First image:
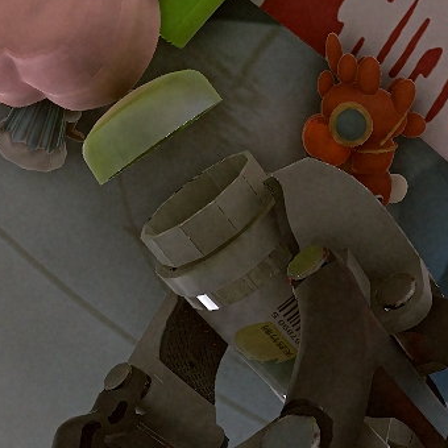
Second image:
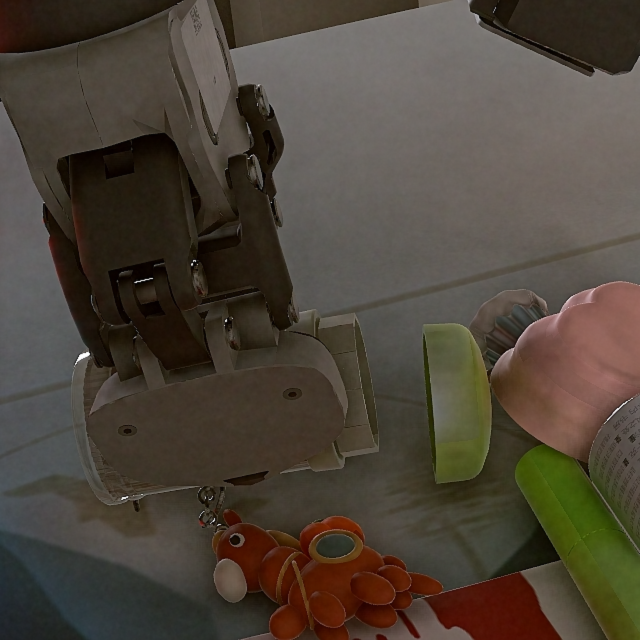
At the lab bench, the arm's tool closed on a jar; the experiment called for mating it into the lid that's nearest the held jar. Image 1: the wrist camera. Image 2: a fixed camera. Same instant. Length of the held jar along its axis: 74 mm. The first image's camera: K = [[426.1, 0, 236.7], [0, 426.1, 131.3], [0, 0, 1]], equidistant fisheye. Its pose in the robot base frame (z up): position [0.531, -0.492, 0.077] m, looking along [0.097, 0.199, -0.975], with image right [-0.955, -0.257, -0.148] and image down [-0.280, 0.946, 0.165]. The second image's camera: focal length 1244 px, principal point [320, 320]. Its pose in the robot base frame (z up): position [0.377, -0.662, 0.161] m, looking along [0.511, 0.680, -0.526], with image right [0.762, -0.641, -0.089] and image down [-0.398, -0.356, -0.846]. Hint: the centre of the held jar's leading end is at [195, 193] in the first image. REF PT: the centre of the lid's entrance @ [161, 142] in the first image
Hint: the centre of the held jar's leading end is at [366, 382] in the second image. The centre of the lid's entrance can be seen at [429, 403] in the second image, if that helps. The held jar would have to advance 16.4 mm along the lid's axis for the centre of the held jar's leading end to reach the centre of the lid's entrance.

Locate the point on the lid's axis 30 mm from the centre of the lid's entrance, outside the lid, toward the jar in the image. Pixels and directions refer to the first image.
[220, 225]
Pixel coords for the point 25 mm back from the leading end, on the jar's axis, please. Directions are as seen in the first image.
[249, 261]
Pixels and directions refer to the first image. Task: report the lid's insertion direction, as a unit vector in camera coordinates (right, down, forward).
[-0.57, -0.82, -0.06]
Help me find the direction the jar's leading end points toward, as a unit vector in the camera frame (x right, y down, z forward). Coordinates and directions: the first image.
[-0.58, -0.80, -0.17]
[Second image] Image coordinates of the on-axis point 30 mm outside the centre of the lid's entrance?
[319, 412]
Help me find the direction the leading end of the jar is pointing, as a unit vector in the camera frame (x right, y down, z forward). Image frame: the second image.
[0.98, -0.17, -0.11]
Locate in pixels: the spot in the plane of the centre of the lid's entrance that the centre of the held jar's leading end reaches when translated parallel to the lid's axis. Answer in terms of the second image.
[428, 377]
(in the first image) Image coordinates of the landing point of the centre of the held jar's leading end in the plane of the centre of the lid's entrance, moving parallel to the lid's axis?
[158, 142]
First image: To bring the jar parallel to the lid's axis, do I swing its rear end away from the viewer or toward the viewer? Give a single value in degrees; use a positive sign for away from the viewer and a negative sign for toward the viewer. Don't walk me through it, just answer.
-6
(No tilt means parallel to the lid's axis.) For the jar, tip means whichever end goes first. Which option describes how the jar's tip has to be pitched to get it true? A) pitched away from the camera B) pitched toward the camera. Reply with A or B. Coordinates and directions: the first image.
A
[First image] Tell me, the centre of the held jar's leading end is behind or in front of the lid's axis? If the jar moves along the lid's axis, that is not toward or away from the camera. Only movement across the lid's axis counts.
in front
